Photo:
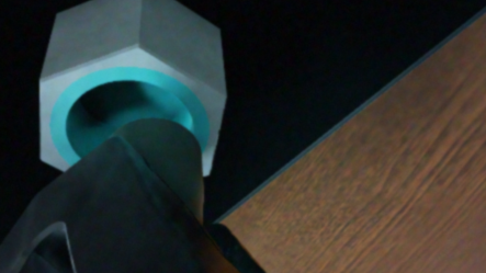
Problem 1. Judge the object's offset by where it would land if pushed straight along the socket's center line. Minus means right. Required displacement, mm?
3.6 mm

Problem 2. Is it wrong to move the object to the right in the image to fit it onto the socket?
Yes

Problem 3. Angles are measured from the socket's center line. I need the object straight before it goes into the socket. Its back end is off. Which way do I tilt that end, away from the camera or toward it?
Away from the camera.

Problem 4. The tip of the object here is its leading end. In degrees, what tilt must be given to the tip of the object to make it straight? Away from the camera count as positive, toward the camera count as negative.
-5°

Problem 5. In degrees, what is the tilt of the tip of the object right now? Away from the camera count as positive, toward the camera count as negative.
+5°
